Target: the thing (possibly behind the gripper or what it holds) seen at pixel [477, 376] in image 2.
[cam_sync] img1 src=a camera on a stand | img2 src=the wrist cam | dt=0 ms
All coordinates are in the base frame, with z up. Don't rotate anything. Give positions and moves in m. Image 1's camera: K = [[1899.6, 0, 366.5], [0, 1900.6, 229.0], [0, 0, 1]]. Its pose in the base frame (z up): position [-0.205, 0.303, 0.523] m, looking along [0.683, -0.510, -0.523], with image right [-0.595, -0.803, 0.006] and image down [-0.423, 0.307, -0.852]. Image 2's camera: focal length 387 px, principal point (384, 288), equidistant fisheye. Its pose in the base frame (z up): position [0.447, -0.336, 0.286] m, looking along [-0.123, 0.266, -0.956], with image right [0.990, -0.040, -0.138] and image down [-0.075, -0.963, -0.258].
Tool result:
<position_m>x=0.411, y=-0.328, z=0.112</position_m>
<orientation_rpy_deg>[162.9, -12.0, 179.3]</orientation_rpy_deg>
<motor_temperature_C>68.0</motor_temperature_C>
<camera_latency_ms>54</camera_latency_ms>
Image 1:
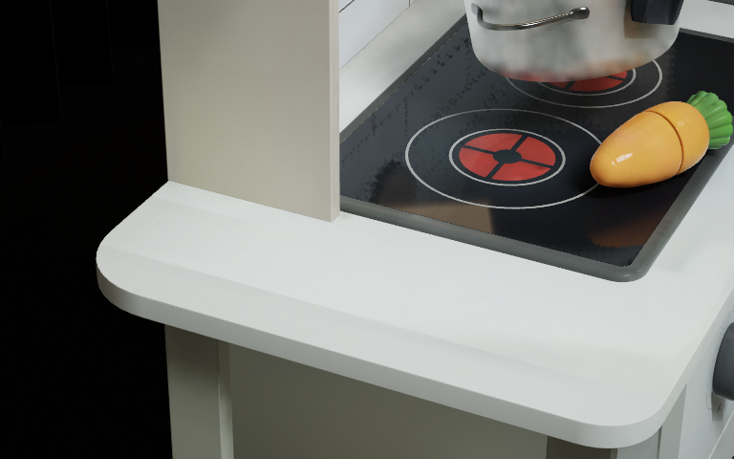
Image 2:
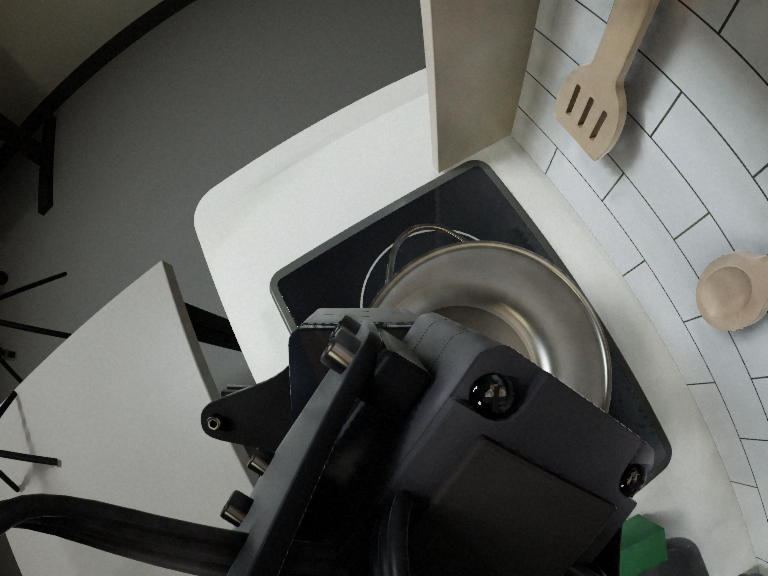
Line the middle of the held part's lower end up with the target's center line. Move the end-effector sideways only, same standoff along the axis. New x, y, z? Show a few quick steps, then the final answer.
Now at x=0.411, y=-0.328, z=0.112
Move by x=0.012, y=0.003, z=0.000
x: 0.411 + 0.012 = 0.423
y: -0.328 + 0.003 = -0.325
z: 0.112 + 0.000 = 0.112
Final answer: x=0.423, y=-0.325, z=0.112
